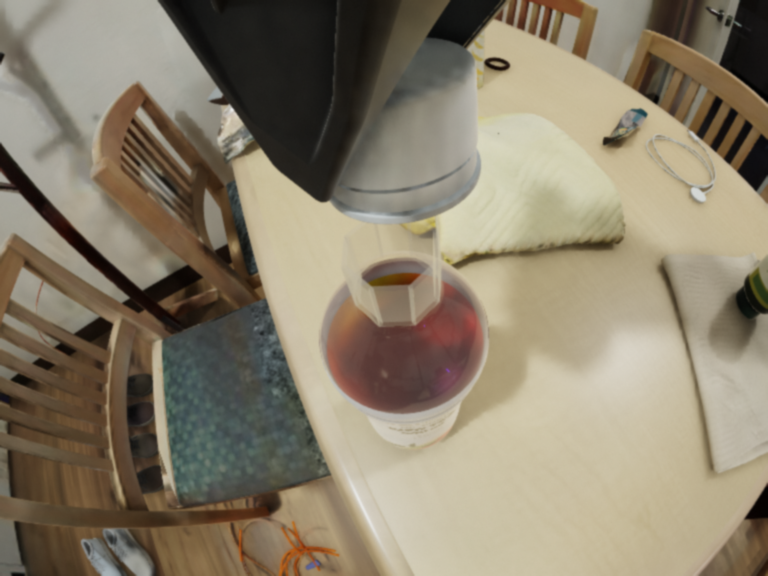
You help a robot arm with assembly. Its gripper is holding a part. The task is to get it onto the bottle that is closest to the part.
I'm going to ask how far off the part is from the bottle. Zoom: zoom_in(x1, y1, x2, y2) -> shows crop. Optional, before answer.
zoom_in(260, 20, 570, 330)
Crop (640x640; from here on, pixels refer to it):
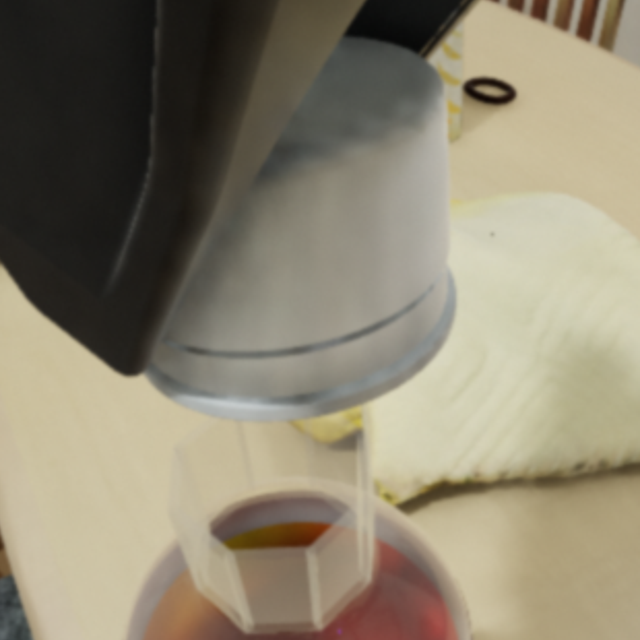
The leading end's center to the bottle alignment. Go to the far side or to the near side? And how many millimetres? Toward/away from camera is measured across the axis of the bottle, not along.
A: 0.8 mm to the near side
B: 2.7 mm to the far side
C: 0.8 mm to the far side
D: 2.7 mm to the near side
D
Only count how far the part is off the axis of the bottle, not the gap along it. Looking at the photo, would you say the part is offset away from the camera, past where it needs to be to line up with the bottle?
Yes
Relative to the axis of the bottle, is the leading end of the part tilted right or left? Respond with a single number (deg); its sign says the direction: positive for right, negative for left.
3
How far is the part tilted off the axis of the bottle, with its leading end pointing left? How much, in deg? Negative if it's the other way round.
-3
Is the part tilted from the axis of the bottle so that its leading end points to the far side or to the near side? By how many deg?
Near side, 3°
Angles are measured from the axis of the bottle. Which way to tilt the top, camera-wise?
Toward the camera.
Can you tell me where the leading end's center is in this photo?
[291, 307]
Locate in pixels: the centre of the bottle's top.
[268, 470]
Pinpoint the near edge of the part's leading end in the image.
[311, 421]
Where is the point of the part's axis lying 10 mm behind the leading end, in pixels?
[275, 221]
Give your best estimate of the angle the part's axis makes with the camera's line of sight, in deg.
54°
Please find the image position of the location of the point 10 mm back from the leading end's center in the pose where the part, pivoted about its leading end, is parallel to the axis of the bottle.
[282, 223]
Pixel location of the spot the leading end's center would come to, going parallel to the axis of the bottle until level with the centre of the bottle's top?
[306, 447]
